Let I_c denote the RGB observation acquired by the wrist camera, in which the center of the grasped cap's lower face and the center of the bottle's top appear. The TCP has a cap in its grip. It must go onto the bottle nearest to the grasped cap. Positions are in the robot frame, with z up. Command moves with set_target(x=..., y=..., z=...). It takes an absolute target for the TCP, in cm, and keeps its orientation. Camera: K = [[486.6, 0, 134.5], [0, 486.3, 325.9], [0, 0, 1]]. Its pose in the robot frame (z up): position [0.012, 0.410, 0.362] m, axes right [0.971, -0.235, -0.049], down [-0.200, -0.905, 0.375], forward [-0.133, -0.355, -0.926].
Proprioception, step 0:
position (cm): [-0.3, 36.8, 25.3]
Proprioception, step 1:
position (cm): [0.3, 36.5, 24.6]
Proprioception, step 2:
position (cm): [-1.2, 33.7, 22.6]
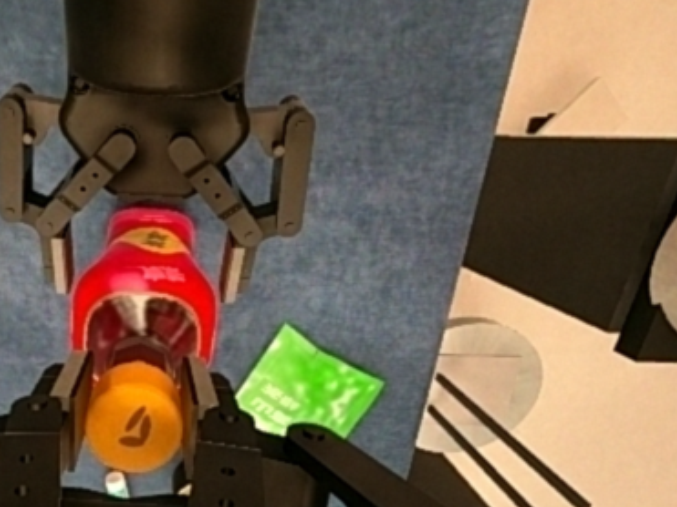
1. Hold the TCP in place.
set_target(x=-1.2, y=33.7, z=22.6)
